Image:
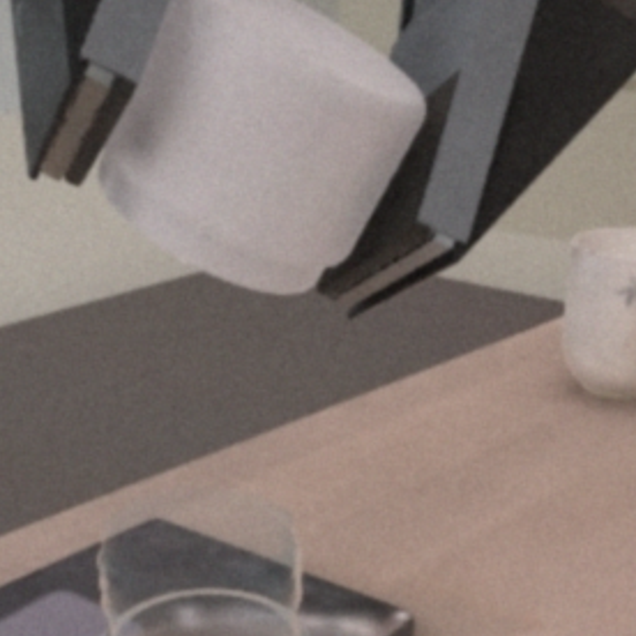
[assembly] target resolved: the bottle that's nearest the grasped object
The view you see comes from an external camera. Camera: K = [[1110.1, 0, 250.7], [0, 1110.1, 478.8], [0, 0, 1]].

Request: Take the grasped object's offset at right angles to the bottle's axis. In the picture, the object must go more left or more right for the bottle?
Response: More left

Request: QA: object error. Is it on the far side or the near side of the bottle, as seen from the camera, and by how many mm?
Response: Far side, 5 mm

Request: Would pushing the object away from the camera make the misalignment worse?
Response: Yes

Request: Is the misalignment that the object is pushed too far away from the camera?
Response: Yes

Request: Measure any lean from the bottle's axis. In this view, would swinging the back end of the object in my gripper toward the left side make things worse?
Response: No

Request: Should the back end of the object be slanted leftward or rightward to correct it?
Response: It should be slanted leftward.

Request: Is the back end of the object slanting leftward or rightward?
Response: It slants rightward.

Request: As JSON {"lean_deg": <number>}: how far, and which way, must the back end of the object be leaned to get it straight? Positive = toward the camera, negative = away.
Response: {"lean_deg": -10}

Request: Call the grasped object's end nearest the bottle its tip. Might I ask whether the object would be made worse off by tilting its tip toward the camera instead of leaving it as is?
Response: No

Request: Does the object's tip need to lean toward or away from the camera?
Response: It needs to lean toward the camera.
